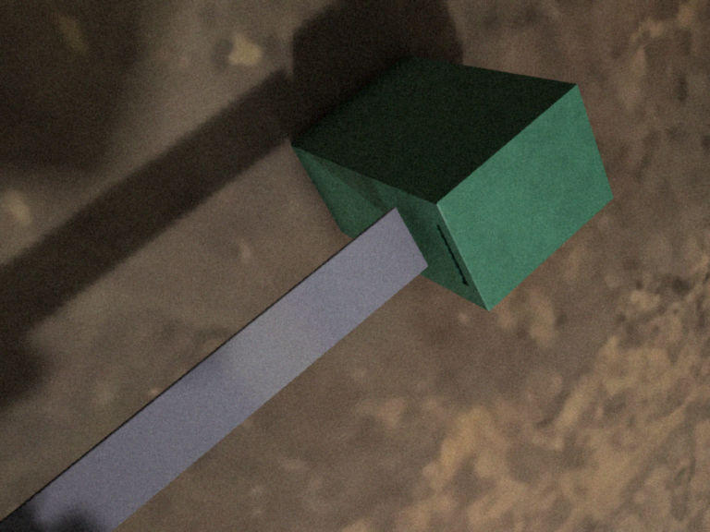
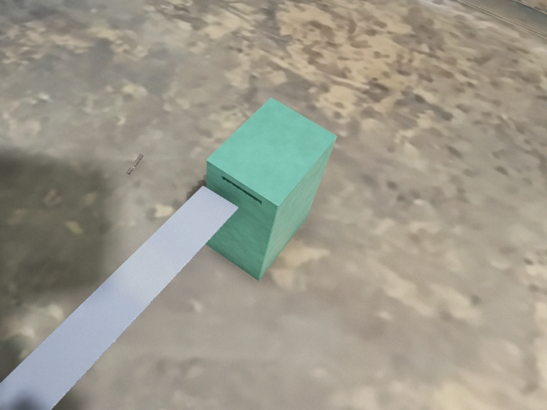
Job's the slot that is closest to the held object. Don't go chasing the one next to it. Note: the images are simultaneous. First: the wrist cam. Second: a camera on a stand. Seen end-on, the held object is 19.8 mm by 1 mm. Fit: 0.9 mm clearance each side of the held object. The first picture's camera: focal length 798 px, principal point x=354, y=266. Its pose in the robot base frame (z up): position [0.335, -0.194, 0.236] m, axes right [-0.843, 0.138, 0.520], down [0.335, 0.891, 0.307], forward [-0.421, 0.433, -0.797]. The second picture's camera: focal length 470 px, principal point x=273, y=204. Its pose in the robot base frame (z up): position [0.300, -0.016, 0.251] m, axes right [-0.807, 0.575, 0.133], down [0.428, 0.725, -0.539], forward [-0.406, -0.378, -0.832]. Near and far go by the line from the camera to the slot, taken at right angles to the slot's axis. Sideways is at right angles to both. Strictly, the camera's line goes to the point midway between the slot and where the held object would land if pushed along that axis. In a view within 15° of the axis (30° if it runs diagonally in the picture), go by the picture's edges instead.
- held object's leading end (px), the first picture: x=411, y=236
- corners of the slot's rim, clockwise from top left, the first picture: x=431, y=221, x=438, y=224, x=469, y=286, x=462, y=283
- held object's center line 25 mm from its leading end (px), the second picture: x=182, y=235
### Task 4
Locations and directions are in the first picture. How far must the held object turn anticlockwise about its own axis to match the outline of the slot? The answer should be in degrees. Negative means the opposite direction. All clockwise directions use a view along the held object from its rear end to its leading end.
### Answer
-5
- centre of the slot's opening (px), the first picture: x=451, y=255
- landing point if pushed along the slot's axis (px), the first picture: x=423, y=226
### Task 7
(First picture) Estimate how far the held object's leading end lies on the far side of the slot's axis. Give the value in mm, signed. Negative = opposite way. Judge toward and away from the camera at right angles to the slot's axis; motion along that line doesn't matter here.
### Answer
1.2
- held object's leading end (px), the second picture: x=220, y=196
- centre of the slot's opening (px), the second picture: x=241, y=189
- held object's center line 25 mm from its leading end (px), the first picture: x=337, y=297
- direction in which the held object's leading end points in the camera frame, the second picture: [0.57, -0.65, 0.50]
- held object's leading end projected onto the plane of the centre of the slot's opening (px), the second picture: x=226, y=190
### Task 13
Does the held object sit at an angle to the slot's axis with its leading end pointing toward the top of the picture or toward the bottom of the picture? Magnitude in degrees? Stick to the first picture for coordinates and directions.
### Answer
1 deg down
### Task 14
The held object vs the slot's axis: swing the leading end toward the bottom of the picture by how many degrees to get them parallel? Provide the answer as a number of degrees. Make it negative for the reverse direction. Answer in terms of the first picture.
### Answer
-1
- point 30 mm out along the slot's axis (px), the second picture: x=196, y=238
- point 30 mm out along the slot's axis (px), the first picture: x=364, y=330
